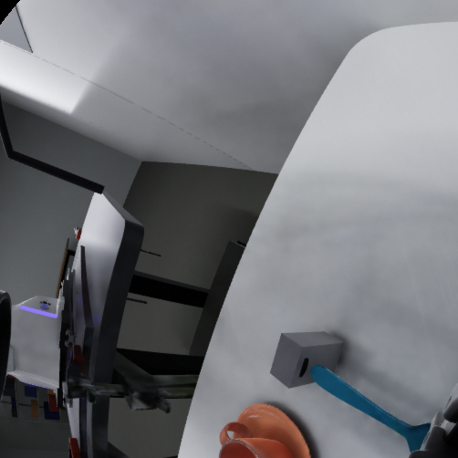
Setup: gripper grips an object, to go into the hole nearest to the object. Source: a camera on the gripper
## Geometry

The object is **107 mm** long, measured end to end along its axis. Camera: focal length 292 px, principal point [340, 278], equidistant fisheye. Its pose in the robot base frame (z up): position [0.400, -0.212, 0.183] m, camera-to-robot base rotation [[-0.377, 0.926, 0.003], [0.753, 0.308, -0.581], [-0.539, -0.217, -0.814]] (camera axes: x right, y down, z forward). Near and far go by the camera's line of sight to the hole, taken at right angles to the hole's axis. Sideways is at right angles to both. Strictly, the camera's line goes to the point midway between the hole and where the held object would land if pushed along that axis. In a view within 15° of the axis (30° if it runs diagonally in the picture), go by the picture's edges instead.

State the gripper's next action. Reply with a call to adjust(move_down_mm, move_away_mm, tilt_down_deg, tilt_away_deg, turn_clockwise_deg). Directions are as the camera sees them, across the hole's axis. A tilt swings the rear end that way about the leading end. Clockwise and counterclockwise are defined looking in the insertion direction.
adjust(2.1, -2.5, 0, -1, 0)

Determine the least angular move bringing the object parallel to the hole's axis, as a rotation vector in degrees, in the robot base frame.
[1, 0, 0]

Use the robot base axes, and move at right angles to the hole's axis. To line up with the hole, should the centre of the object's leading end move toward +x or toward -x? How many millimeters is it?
1.0 mm +x

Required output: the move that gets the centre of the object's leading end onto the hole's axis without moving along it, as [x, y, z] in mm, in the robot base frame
[1.0, 0.0, 3.1]

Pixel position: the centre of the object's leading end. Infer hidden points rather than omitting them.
[311, 368]

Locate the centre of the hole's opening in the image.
[304, 367]

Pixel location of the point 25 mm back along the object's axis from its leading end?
[342, 388]

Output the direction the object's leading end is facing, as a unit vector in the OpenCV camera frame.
[-0.76, -0.31, 0.56]

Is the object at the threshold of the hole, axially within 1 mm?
No

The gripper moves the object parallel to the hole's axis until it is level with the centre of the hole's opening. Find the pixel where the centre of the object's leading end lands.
[308, 366]
